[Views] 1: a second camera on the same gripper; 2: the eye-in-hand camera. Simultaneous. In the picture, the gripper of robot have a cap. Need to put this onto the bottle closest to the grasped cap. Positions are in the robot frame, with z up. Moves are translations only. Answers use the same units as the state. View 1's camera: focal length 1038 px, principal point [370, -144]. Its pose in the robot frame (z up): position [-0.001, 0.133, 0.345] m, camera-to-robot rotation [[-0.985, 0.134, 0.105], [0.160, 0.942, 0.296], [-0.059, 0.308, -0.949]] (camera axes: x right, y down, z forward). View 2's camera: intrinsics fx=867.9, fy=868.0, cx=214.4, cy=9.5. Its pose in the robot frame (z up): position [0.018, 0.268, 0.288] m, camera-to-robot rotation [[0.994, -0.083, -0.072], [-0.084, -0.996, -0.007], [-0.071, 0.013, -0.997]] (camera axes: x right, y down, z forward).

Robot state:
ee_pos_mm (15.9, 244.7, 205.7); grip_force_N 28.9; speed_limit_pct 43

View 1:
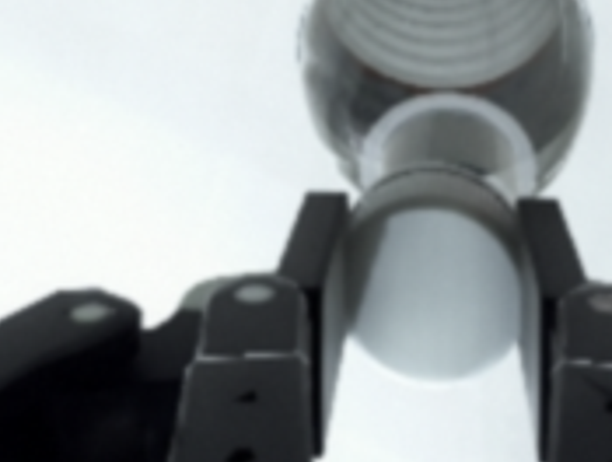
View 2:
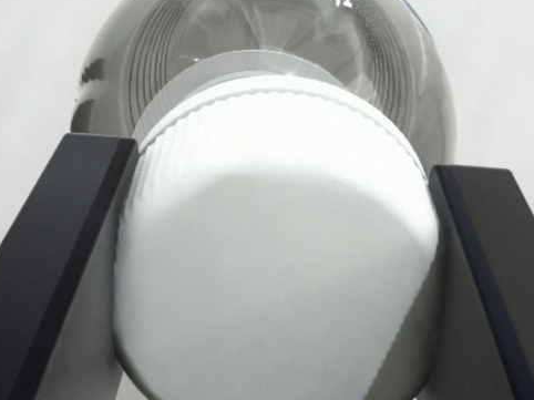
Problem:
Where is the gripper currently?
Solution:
(15.9, 244.7, 205.7)
